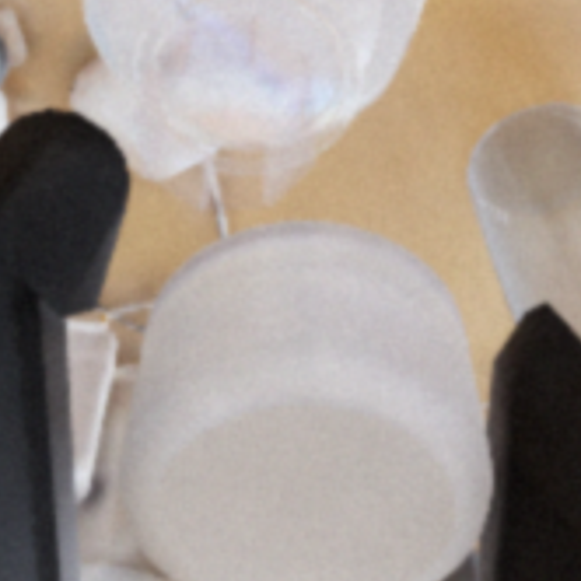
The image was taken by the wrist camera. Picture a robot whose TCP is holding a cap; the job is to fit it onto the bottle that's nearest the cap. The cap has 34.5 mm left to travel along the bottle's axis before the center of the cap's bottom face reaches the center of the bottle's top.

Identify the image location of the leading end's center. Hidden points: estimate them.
(304, 349)

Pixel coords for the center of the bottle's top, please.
(225, 141)

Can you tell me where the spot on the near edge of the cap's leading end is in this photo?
(316, 217)

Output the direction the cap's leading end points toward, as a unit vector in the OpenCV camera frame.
[0.02, -0.44, 0.90]

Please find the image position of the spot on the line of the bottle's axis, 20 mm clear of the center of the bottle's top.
(213, 246)

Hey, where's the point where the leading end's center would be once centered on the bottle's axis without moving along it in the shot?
(201, 350)

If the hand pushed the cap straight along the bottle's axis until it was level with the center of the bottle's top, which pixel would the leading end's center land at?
(300, 140)

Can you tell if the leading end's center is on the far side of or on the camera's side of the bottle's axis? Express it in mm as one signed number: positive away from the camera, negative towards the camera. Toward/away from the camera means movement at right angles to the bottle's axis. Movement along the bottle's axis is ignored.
-1

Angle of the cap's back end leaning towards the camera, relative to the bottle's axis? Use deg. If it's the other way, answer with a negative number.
5.1

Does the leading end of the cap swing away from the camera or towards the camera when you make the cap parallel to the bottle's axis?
towards

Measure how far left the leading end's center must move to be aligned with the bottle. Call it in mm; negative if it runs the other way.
10

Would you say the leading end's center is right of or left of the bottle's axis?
right

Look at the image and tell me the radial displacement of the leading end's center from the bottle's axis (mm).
10 mm
